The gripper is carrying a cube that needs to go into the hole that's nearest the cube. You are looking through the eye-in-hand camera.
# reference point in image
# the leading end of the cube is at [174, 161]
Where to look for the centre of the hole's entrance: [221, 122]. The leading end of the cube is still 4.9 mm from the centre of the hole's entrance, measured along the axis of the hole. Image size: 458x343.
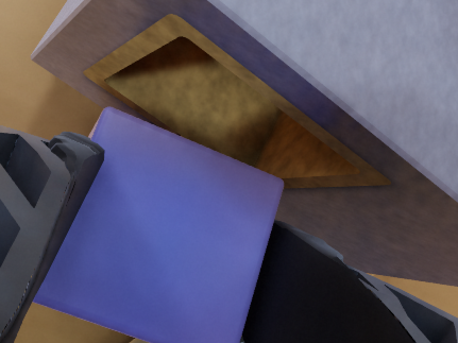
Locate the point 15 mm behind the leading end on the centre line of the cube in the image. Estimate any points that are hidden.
[144, 245]
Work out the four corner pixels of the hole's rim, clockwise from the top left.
[102, 80], [182, 34], [363, 173], [246, 180]
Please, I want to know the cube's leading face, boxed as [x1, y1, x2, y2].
[81, 102, 287, 205]
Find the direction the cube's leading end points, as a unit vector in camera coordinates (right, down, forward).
[0.31, -0.89, 0.32]
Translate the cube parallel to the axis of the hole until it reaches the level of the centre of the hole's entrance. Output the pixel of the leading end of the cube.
[187, 137]
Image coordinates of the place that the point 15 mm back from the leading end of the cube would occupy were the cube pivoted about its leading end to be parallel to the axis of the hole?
[132, 240]
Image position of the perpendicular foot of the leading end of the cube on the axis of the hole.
[206, 150]
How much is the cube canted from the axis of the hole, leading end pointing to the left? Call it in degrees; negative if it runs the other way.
9
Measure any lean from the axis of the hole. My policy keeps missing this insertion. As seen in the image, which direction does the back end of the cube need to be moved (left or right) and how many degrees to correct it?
Left, 9 degrees
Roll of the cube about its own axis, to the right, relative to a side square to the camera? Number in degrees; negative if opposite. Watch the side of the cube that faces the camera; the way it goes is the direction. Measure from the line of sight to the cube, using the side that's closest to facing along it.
11
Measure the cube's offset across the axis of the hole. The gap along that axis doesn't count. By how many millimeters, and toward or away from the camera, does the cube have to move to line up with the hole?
14 mm toward the camera.
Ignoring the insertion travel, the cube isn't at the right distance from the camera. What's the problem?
It's too far from the camera.
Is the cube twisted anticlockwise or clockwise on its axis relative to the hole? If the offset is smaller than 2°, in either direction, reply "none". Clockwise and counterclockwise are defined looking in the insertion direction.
Anticlockwise
